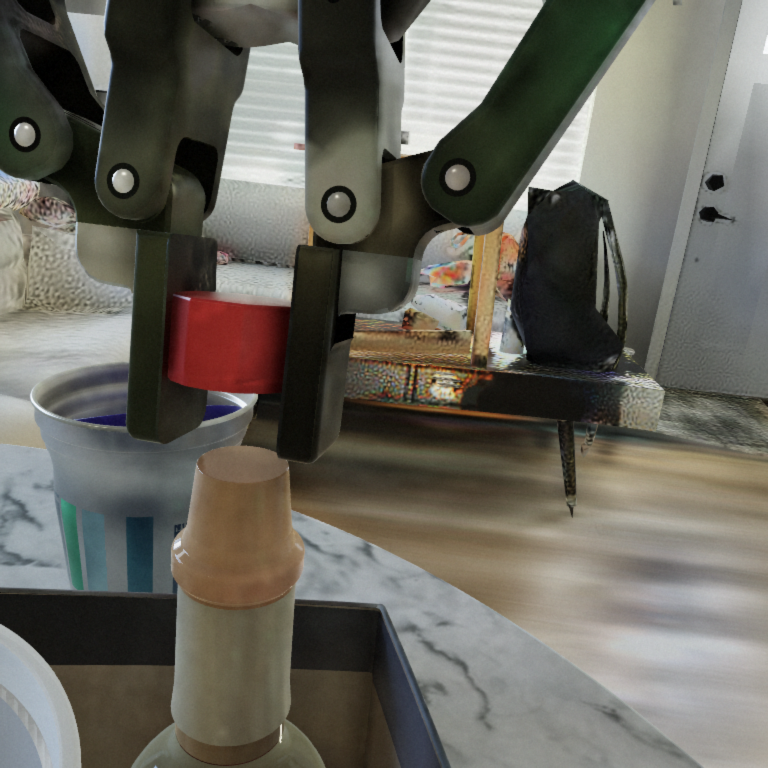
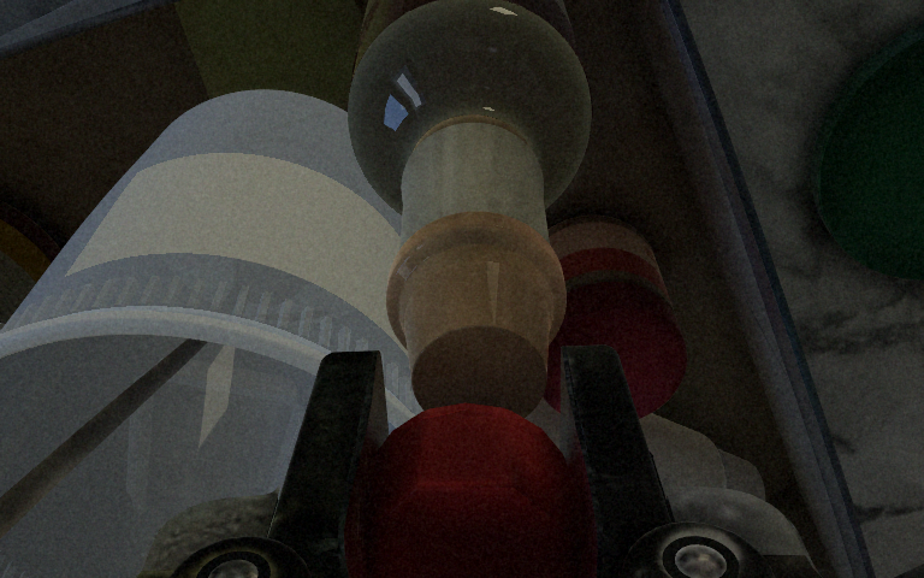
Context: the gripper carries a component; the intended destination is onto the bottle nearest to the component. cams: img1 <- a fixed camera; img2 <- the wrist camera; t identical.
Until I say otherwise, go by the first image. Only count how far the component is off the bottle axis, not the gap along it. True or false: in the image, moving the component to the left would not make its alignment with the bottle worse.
False
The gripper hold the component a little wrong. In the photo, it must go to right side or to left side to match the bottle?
Right side
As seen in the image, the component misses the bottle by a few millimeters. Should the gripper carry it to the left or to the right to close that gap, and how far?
To the right, 2.4 mm
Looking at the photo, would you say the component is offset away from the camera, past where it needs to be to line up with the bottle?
No
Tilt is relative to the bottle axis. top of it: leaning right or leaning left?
right
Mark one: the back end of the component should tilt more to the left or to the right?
left
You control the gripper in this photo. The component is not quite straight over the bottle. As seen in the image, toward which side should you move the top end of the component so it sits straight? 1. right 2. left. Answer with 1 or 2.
2
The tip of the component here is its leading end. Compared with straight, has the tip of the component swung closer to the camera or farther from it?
closer
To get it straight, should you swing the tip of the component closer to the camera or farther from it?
farther
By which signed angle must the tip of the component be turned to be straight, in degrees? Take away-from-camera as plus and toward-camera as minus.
+7.7°
